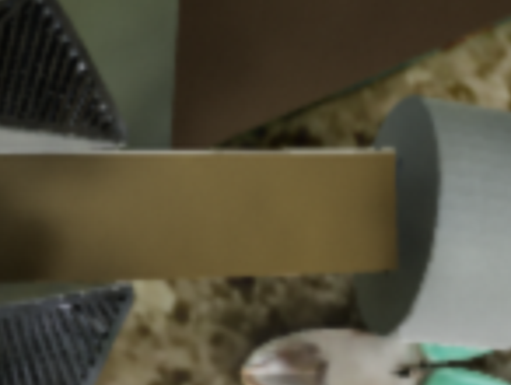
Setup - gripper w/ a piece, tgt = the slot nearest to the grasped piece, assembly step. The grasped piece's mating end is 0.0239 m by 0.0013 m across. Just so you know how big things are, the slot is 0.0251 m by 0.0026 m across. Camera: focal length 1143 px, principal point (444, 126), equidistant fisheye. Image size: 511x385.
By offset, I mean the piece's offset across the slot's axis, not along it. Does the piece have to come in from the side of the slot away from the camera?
No
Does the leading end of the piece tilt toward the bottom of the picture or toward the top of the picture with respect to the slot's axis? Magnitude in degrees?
up, 9 degrees
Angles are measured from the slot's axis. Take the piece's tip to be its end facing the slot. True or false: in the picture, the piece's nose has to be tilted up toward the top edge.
False
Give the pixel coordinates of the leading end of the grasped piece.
(395, 209)
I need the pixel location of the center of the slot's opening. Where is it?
(392, 215)
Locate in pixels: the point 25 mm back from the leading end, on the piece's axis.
(271, 212)
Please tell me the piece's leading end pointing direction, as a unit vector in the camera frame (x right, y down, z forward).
[0.93, 0.00, 0.37]
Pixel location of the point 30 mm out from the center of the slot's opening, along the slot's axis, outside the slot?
(255, 196)
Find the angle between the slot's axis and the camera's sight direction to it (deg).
71 degrees
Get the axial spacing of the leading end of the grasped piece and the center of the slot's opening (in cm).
0.55 cm
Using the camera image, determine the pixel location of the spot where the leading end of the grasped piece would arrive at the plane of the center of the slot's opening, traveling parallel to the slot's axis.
(421, 213)
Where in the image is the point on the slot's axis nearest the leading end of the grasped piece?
(368, 212)
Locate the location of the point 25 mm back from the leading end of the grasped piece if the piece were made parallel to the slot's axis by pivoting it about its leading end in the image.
(273, 191)
